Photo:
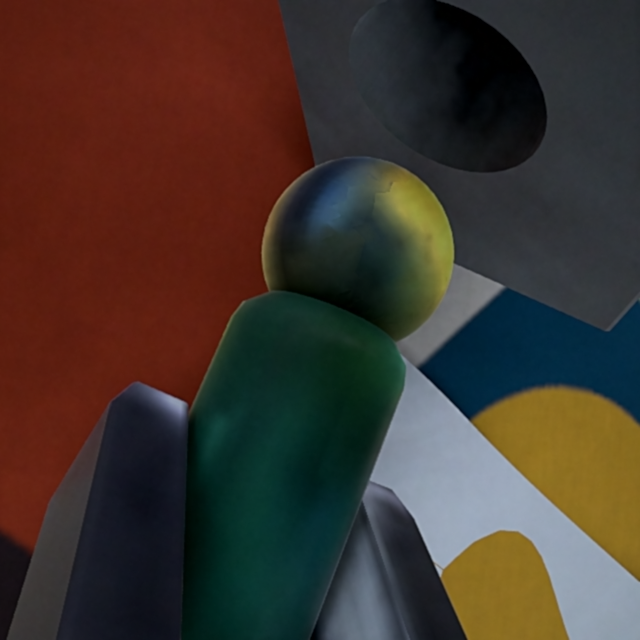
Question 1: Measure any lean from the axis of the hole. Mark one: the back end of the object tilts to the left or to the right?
right
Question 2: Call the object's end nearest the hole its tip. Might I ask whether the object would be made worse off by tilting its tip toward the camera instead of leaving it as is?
Yes
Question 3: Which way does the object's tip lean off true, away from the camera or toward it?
Toward
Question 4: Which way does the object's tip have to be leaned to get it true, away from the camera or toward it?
Away
